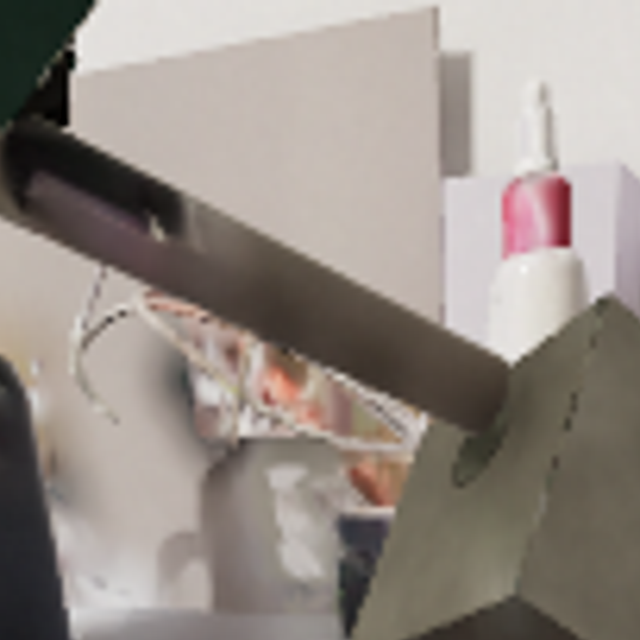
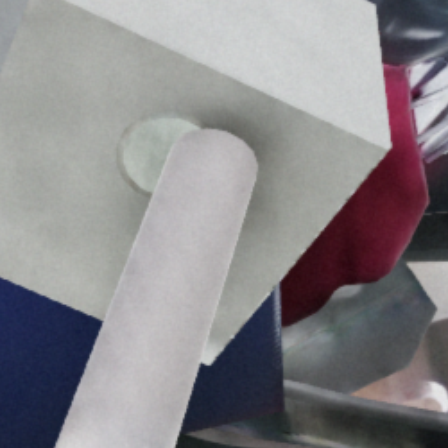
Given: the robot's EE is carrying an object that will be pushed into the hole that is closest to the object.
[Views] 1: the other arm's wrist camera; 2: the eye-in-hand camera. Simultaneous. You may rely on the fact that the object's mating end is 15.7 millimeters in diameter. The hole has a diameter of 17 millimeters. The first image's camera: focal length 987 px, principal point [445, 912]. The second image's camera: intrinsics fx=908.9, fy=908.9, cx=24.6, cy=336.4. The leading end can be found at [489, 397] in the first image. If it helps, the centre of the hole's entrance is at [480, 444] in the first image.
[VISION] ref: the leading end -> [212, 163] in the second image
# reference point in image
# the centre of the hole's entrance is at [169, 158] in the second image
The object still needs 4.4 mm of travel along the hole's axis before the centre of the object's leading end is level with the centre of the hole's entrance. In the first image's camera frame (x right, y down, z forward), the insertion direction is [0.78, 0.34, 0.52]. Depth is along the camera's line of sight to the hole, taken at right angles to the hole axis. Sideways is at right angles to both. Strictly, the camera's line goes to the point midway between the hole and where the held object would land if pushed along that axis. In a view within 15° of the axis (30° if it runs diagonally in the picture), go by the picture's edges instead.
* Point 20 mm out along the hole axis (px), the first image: [406, 387]
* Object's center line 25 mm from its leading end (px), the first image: [383, 345]
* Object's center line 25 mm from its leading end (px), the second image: [177, 265]
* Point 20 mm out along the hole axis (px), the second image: [156, 224]
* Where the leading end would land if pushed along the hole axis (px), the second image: [214, 150]
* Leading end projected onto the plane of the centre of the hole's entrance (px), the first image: [505, 410]
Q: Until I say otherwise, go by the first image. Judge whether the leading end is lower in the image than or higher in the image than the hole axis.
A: Higher
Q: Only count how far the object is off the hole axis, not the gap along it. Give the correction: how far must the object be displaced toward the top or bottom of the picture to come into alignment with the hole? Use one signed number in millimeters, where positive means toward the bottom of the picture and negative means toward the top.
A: +8.3 mm
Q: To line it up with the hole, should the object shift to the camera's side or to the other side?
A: the other side
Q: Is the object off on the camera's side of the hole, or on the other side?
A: the camera's side
